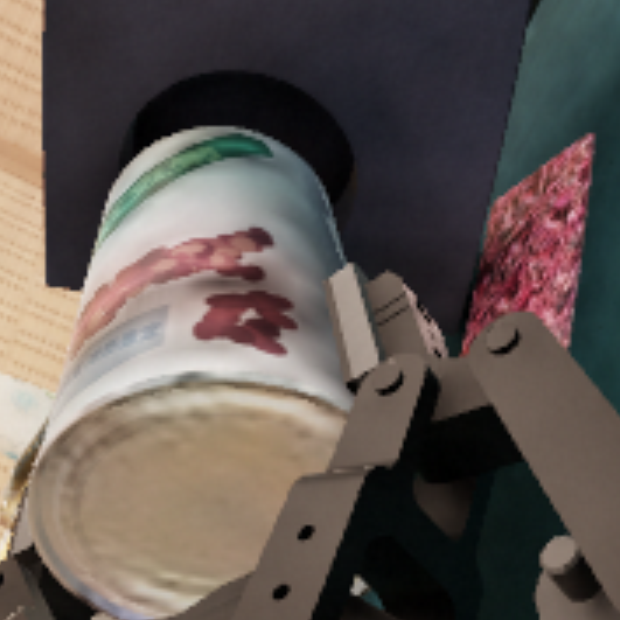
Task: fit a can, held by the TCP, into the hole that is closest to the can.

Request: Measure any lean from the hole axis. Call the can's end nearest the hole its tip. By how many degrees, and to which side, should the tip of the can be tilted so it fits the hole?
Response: 6° to the right
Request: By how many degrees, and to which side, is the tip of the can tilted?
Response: 6° to the left
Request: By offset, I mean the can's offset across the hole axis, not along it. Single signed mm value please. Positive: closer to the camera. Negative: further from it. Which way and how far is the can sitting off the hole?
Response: -10.3
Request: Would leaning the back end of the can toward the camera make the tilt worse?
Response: Yes
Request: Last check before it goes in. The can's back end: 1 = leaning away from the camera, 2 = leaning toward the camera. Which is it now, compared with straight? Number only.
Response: 2
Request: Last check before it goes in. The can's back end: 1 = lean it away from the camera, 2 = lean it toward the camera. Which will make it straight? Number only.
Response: 1
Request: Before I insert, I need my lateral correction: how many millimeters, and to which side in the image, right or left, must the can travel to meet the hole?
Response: 1.9 mm, right
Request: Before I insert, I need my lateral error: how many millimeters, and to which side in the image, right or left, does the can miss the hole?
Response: 1.9 mm, left
